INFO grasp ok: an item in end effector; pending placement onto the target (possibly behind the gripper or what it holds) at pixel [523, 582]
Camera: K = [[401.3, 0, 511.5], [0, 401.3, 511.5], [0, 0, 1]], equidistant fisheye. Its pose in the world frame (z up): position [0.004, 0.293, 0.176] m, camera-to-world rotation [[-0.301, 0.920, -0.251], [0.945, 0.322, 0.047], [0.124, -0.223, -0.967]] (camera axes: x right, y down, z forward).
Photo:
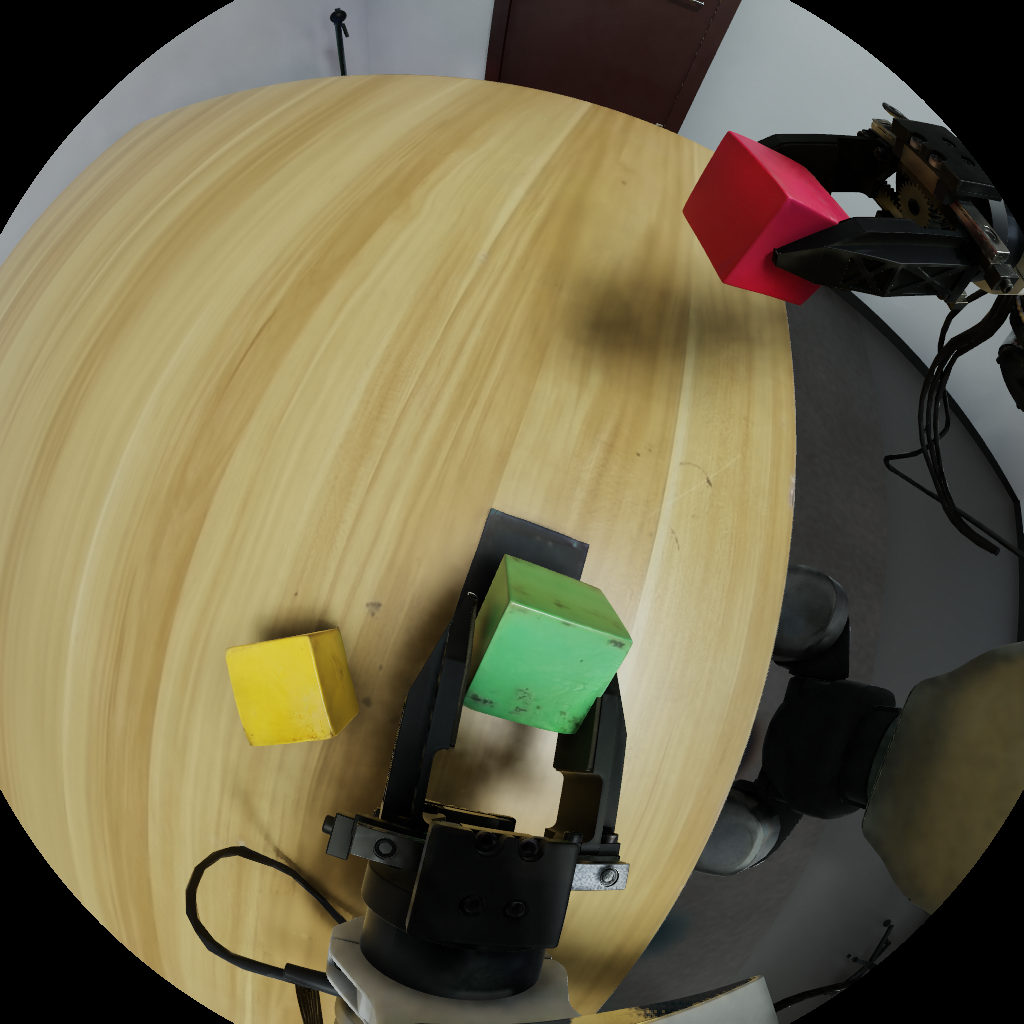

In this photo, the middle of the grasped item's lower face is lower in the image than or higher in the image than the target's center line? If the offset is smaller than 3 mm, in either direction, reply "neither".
Lower
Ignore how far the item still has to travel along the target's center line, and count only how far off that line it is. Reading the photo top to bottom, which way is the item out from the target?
Toward the bottom
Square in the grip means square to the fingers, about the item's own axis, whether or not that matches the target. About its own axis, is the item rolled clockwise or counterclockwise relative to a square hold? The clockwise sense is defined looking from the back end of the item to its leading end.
Clockwise
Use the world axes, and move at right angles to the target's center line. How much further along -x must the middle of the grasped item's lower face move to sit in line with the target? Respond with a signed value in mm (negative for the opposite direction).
+14
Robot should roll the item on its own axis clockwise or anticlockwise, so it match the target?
anticlockwise
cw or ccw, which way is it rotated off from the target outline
cw
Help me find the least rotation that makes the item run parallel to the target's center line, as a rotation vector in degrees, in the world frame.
[4, -25, 0]
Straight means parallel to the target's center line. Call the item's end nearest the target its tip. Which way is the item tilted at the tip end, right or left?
Right
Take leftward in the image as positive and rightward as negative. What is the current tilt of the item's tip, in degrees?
-3°
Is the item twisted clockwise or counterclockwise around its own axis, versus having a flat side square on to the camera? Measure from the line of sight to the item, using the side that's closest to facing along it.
Clockwise
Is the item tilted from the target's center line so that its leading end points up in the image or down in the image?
Up
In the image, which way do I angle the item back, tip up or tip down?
Tip down
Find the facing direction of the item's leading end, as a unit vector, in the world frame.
[-0.43, -0.08, -0.90]
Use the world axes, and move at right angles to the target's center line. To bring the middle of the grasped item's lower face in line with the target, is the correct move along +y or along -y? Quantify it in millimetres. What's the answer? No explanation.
-y, 4 mm
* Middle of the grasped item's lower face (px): [532, 616]
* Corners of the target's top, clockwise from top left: [489, 507], [591, 541], [557, 656], [450, 623]
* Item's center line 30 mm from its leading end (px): [542, 660]
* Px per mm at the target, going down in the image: 2.3
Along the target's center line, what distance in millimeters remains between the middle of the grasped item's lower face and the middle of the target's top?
Hard to tell when looking along the axis: about 20 to 39 mm. A side view would help.
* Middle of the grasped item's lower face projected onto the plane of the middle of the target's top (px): [522, 614]
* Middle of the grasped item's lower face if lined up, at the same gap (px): [533, 578]
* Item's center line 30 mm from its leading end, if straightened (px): [550, 619]
